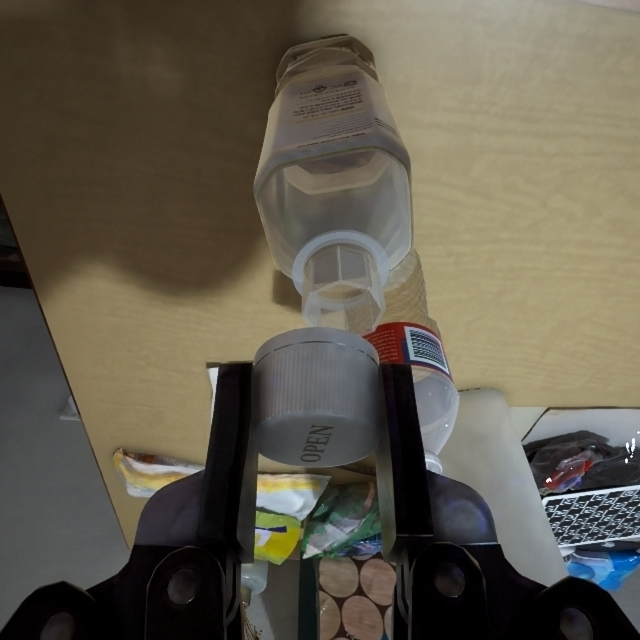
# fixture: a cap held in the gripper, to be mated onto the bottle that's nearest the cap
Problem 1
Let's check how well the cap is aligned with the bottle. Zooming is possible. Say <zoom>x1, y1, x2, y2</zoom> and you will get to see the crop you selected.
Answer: <zoom>130, 140, 460, 470</zoom>
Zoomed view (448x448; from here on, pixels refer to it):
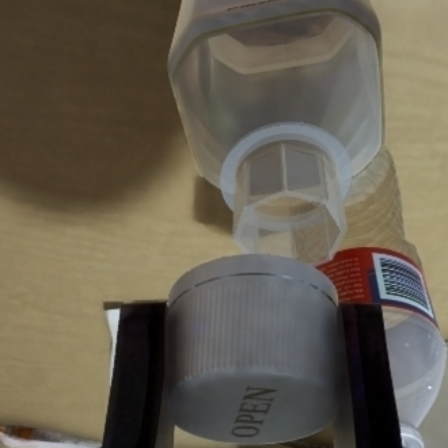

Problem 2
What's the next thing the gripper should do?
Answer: Tilt the cap's rear end 9° toward the viewer, pivoting on its leading end. Move the cap 8 mm to the right and 8 mm away from the viewer. Then slide it straight on.

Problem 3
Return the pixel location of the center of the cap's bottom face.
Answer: [253, 304]

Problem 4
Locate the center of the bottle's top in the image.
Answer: [290, 234]

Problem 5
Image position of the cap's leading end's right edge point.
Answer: [338, 301]

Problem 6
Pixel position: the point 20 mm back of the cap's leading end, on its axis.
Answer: [253, 407]

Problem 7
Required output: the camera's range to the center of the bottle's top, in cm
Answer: 14.1 cm

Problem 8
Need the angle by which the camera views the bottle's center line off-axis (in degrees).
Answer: 42°

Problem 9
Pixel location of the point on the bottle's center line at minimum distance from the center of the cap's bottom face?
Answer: [296, 330]

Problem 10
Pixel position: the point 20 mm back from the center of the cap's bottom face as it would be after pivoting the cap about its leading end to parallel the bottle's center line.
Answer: [253, 397]

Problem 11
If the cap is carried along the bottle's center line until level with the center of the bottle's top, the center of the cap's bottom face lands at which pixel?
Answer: [252, 208]
